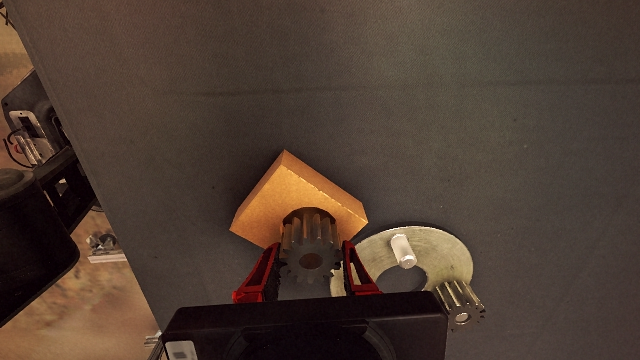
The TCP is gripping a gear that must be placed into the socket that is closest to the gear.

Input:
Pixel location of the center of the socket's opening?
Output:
(309, 230)

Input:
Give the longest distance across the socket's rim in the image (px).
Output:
58

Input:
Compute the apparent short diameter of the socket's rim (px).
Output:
46

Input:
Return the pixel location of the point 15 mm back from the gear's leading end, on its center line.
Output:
(310, 250)

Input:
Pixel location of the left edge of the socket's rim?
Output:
(279, 231)

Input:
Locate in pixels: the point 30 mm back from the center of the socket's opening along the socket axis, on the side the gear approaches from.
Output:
(309, 260)

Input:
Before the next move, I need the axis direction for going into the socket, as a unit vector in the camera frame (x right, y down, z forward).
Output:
[-0.04, -0.47, 0.88]

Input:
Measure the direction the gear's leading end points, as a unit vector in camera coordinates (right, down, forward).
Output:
[-0.05, -0.49, 0.87]

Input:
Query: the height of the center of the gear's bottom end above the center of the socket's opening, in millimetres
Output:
2

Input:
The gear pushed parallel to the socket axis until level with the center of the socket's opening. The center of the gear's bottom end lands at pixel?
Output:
(310, 234)

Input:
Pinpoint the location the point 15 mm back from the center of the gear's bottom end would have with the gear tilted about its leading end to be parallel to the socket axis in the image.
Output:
(310, 250)

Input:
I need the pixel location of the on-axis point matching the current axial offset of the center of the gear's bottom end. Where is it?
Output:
(309, 232)

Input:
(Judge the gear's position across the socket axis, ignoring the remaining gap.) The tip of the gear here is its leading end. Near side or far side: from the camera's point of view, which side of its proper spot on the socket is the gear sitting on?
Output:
Far side

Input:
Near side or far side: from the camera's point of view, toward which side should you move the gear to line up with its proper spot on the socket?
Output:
Near side

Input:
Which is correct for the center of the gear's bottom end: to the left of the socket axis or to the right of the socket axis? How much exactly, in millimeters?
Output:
1 mm right

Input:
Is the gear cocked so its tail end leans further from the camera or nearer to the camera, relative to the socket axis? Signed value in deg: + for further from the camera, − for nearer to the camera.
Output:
+1

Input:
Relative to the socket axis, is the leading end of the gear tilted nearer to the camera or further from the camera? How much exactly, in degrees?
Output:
1° nearer

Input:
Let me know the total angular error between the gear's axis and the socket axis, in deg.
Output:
1
